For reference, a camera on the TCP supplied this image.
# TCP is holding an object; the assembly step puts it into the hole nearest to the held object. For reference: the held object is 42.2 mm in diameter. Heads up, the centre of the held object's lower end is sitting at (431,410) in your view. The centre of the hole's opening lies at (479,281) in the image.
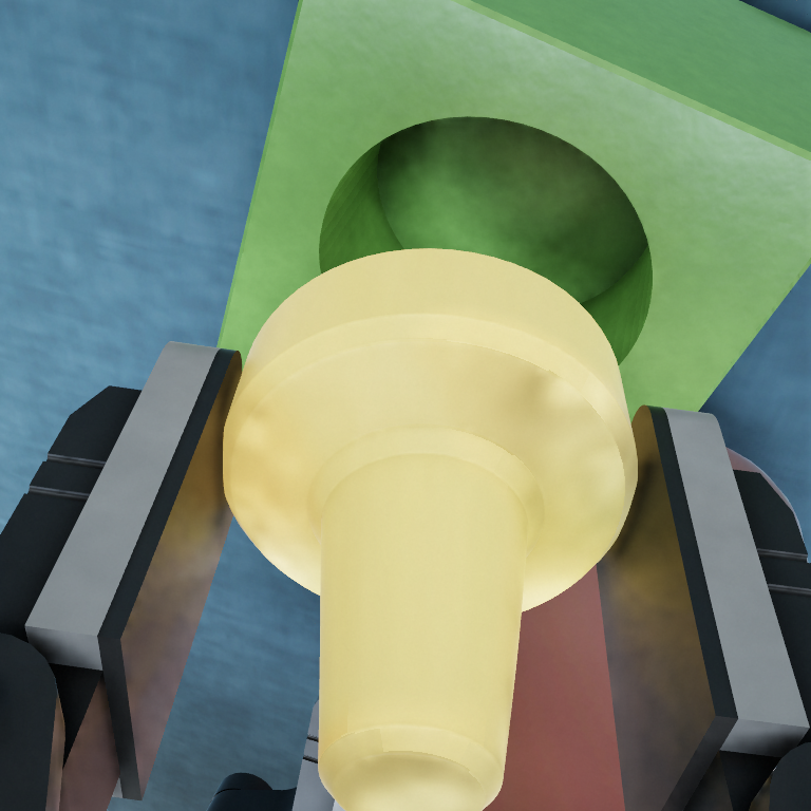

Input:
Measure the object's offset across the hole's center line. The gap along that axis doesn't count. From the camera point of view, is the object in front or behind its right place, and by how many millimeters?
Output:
Behind, 2 mm

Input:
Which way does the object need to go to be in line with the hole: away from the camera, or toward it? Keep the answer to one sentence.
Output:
It needs to go toward the camera.

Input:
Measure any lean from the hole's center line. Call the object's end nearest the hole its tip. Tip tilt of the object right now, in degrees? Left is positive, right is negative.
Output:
+11°

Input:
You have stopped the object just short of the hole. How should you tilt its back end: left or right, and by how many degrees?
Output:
Left, 11°
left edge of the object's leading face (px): (245,362)
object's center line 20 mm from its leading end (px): (421,547)
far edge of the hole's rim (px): (432,400)
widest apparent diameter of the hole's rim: 338 px
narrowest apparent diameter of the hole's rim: 290 px
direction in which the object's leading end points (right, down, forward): [0.07, -0.65, 0.76]

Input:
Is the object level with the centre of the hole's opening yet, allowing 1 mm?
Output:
no
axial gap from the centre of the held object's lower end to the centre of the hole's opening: 25 mm
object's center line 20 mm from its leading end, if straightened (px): (379,540)
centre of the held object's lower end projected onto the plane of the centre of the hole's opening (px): (477,293)
